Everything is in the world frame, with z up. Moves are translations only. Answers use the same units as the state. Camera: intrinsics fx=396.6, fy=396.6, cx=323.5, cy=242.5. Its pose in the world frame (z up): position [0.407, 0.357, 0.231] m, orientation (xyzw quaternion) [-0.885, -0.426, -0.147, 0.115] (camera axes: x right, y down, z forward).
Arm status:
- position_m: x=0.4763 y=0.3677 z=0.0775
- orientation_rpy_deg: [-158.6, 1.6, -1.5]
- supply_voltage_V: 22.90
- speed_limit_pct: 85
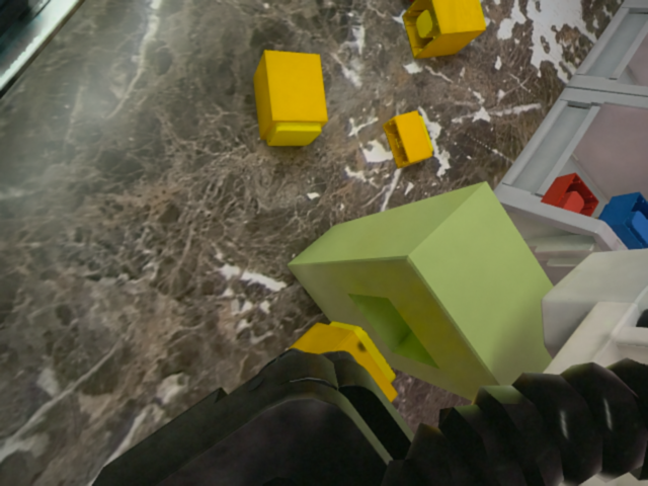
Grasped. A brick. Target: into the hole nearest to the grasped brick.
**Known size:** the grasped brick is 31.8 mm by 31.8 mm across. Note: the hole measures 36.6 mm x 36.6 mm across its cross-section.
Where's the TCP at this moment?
x=0.4763 y=0.3677 z=0.0775
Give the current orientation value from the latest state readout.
[-158.6, 1.6, -1.5]
